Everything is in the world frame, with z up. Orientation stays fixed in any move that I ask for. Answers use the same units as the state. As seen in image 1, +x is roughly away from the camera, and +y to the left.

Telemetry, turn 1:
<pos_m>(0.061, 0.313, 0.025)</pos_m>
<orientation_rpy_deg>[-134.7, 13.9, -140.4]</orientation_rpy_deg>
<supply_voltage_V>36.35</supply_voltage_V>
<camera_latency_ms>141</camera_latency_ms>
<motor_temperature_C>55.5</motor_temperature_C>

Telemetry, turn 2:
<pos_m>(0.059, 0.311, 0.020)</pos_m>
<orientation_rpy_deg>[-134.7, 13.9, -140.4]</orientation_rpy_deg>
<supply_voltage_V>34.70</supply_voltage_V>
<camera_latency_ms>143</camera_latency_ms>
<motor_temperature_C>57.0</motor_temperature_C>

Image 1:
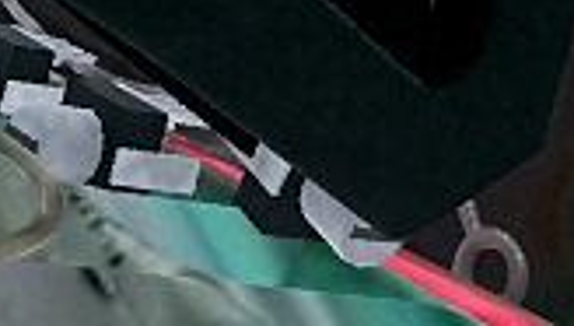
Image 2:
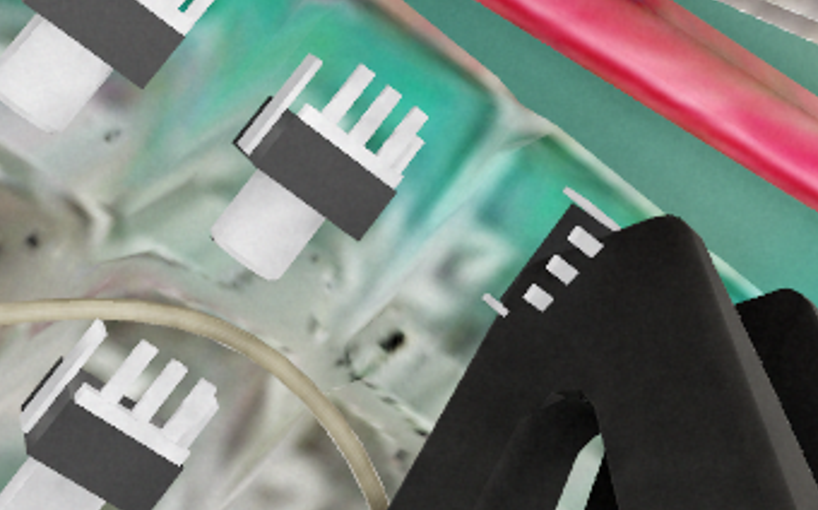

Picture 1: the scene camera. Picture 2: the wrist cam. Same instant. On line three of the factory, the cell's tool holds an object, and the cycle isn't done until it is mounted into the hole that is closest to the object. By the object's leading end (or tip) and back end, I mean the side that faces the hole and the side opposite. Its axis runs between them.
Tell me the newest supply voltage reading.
34.70 V
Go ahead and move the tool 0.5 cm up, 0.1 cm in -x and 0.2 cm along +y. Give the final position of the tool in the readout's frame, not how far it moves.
(0.058, 0.313, 0.025)
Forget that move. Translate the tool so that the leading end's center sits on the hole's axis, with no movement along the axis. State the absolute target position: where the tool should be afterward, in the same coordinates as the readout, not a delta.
(0.057, 0.313, 0.020)
